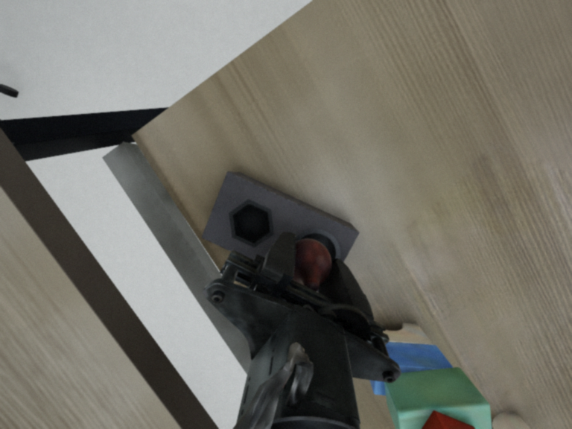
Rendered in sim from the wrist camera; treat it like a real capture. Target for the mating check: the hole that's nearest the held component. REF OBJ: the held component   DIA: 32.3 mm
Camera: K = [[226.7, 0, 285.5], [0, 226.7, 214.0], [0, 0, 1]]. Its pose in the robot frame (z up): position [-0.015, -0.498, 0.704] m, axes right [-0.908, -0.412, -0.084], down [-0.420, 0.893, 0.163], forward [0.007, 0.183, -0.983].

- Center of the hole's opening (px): (315, 253)
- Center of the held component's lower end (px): (307, 255)
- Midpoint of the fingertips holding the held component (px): (308, 256)
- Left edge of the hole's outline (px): (294, 254)
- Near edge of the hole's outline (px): (313, 233)
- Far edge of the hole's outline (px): (316, 272)
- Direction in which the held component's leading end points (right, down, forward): [0.02, -0.30, 0.95]
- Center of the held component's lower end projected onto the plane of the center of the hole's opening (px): (306, 246)
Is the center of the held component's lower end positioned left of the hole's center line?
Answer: Yes
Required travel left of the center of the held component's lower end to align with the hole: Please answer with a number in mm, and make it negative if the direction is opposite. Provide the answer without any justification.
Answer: -6.4
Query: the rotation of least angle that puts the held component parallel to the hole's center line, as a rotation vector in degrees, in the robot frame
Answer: [6, 7, 0]
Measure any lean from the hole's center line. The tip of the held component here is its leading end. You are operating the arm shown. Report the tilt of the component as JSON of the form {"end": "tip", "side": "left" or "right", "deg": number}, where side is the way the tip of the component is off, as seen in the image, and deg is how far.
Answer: {"end": "tip", "side": "left", "deg": 3}
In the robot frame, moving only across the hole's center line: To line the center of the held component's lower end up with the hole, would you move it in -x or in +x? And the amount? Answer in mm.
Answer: -x, 8.8 mm
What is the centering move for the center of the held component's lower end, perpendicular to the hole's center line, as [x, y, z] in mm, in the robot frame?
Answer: [-8.8, 2.5, 0.0]
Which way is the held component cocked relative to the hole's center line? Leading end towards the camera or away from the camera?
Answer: Towards
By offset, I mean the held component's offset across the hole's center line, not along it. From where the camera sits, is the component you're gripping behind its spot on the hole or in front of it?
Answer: In front
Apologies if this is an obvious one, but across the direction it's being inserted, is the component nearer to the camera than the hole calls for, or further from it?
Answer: nearer
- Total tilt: 9°
